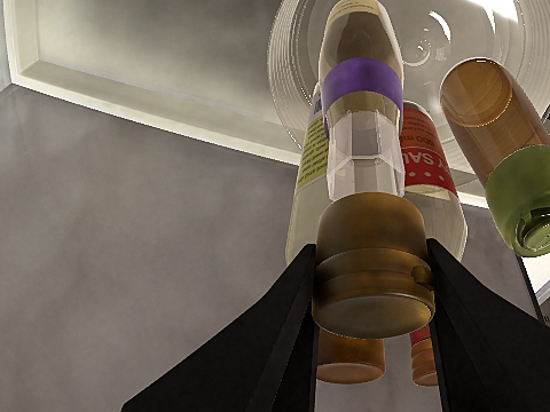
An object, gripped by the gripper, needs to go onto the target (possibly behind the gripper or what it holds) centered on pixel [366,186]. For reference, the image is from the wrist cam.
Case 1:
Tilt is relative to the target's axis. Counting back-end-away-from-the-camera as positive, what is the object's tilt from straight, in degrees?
4 degrees
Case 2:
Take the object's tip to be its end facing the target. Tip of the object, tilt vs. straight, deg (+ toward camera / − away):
4°
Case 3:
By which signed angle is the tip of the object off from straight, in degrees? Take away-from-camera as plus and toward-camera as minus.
-4°
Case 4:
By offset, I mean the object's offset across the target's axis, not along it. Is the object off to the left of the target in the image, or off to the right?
It's off to the right.
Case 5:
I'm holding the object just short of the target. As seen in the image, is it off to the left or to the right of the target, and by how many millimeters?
To the right, 1 mm
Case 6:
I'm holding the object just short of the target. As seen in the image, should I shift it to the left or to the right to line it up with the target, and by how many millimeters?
To the left, 1 mm
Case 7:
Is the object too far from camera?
Yes
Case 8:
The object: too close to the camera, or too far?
Too far
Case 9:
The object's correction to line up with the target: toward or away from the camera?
Toward
